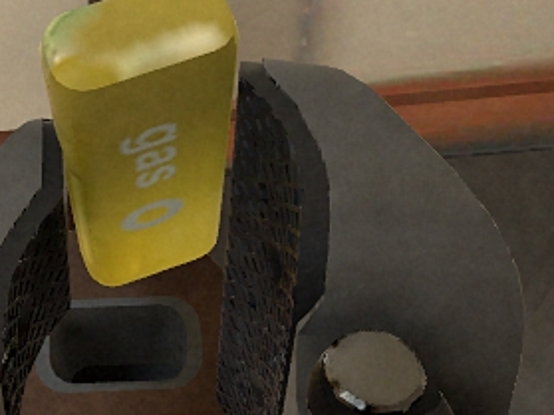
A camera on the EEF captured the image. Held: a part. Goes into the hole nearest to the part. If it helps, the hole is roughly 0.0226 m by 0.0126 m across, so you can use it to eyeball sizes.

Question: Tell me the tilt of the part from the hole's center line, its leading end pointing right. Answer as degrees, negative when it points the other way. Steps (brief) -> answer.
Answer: Leading end at (149, 244)
50 mm back along its center line: (140, 82)
If it were straight, that would be at (139, 83)
The difference has a component of 1.8 px right
At about 8.73 px/mm, that's 1.8 / 8.73 = 0.2 mm
Its rear end leans asin(0.2 / 50) = 0° that way
Final answer: 0
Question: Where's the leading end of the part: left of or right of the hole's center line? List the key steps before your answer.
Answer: Leading end at (149, 244), hole at (117, 343)
Gap along the axis ≈ 13.6 mm
Pushed straight in, it lands at (150, 274)
Its miss has a component of 40.5 px right
Scale that way ≈ 5.99 px/mm
Offset = 40.5 / 5.99 = 6.8 mm
Final answer: right
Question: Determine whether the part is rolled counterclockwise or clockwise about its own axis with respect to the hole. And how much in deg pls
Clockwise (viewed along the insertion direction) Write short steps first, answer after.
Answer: Across its leading end, its midline runs from (87, 266) to (209, 223)
Matched to the hole, that would run from (84, 247) to (214, 242)
So it's rolled about 18° counterclockwise
Final answer: 18 degrees counterclockwise
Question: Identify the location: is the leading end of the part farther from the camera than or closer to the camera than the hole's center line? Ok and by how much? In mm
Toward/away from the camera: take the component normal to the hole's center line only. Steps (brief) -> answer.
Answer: Leading end at (149, 244), hole at (117, 343)
Gap along the axis ≈ 13.6 mm
Pushed straight in, it lands at (150, 274)
Its miss has a component of 64.7 px farther from the camera
Scale that way ≈ 5.81 px/mm
Offset = 64.7 / 5.81 = 11.1 mm
Final answer: 11.1 mm farther
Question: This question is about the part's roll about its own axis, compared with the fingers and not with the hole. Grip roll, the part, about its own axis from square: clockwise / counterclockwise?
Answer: counterclockwise
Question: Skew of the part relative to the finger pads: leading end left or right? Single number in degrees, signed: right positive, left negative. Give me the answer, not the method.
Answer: 1
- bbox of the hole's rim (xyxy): [48, 304, 187, 383]
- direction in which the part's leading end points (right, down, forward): [0.04, 0.50, 0.87]
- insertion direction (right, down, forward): [0.04, 0.50, 0.87]
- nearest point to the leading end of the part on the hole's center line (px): (113, 317)
